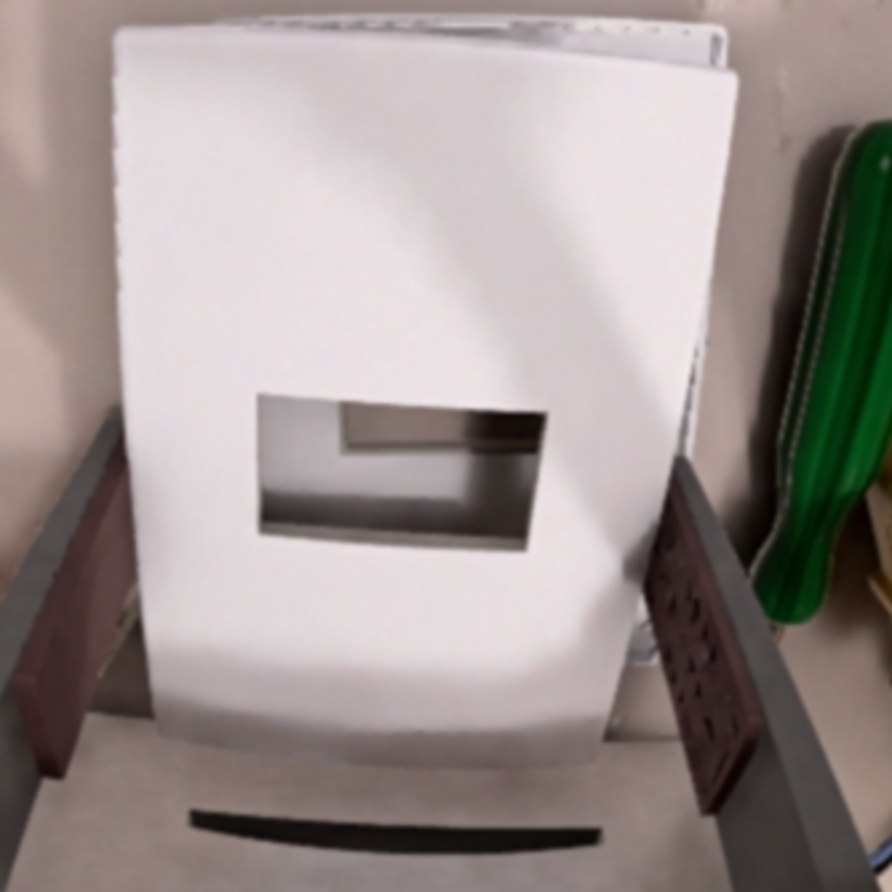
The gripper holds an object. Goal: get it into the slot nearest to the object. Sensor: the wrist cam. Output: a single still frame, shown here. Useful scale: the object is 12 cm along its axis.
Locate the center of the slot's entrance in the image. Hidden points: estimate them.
(395, 839)
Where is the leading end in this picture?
(376, 756)
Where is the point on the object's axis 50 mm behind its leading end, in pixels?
(393, 526)
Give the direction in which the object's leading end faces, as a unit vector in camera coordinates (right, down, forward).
[-0.06, 0.91, 0.41]
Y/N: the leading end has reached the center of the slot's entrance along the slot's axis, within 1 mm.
no
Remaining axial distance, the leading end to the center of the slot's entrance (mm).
20 mm
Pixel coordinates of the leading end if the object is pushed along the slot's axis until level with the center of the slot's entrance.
(372, 830)
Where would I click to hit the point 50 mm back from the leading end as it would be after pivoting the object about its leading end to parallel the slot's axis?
(387, 517)
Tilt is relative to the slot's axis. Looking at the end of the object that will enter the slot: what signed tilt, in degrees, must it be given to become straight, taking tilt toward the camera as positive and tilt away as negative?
3°
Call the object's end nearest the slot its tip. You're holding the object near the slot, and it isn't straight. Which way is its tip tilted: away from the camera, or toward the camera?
away
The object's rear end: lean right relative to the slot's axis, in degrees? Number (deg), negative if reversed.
1
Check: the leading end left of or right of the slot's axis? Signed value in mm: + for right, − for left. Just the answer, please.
-5
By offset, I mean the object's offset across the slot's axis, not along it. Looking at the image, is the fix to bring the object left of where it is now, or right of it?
The fix is to bring it right.
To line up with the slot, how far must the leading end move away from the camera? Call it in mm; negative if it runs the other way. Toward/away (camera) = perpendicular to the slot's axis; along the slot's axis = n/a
-2
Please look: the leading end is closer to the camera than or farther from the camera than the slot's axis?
farther
